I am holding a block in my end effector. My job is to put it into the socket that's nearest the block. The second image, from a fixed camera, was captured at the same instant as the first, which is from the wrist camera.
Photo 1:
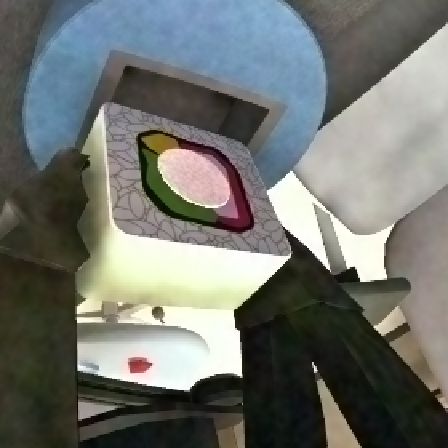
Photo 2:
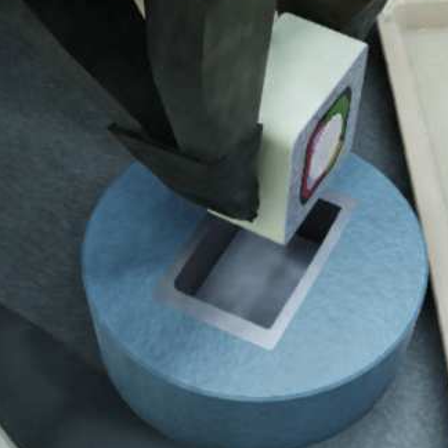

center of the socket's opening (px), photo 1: (182, 127)
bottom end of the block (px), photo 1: (159, 155)
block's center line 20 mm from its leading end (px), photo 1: (172, 219)
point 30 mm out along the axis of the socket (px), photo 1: (206, 210)
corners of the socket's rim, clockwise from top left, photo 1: (126, 63), (271, 107), (226, 176), (92, 147)
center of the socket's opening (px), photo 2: (260, 244)
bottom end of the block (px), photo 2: (280, 181)
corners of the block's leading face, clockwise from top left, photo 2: (276, 122), (350, 153), (284, 250), (203, 213)
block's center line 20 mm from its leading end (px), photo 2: (285, 122)
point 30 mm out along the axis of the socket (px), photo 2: (264, 162)
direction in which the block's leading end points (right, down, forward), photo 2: [-0.13, 0.60, 0.79]
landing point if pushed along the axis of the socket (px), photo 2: (277, 220)
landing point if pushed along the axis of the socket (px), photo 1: (151, 118)

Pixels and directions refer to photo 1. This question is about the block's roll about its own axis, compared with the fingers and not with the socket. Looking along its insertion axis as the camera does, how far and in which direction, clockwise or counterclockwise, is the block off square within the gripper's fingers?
It's 5° counterclockwise off square in the fingers.

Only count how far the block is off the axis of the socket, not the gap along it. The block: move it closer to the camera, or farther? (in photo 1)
Farther

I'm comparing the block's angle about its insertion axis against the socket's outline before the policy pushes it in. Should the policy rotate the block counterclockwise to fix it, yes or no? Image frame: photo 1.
Yes.

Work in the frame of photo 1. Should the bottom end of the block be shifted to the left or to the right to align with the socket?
right

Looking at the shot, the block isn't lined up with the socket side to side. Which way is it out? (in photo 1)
Left

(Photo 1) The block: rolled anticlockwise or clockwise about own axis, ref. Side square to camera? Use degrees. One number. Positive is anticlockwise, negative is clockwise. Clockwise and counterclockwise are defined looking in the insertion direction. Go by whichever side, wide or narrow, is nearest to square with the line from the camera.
-34
